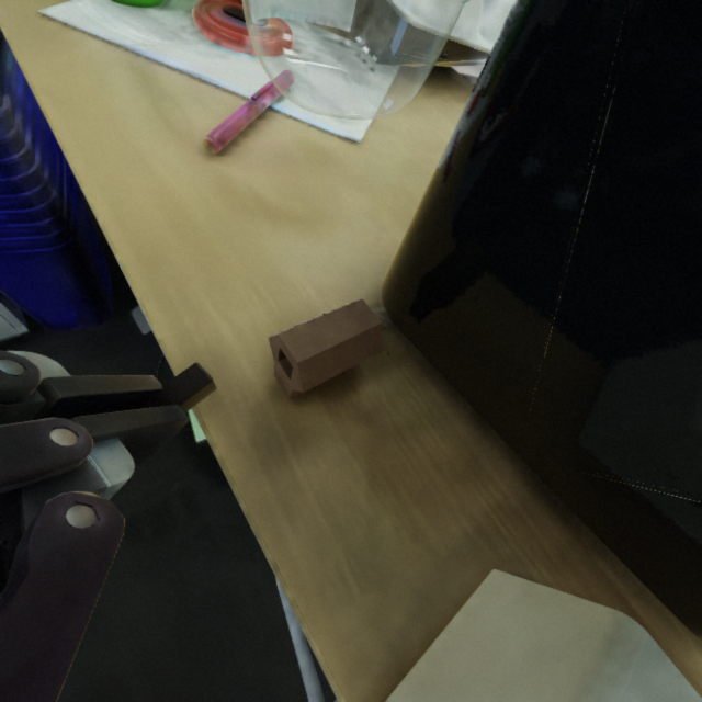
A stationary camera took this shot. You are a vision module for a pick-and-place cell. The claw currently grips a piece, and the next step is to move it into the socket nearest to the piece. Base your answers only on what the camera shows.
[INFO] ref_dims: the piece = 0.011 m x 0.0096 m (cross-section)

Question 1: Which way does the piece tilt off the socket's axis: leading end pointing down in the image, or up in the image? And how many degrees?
up, 14°
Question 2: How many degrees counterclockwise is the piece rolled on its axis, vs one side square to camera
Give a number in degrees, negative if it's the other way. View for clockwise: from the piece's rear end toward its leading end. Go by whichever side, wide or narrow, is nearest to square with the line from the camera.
22
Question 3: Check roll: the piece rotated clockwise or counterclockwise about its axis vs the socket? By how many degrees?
clockwise, 3°
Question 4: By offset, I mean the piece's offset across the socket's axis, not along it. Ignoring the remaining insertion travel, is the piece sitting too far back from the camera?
No.
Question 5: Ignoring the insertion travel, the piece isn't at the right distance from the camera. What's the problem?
It's too close to the camera.
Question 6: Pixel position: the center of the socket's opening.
(285, 364)
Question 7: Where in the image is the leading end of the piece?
(208, 374)
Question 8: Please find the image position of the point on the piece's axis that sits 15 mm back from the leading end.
(171, 401)
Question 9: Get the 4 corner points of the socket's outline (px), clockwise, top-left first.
(279, 346), (293, 367), (290, 380), (277, 361)
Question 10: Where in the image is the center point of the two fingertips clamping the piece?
(153, 416)
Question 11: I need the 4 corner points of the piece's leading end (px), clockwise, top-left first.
(196, 360), (213, 379), (218, 388), (202, 371)
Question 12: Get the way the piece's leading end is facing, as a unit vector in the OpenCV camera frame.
[0.68, -0.60, 0.42]
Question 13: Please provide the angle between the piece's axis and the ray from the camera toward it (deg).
85°
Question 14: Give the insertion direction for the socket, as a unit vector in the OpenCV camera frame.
[0.79, -0.40, 0.47]
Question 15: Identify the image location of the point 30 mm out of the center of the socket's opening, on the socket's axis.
(216, 396)
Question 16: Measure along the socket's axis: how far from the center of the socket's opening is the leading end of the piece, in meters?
0.0296 m
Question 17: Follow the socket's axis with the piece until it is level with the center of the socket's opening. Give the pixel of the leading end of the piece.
(279, 344)
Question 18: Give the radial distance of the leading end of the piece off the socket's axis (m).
0.0095 m
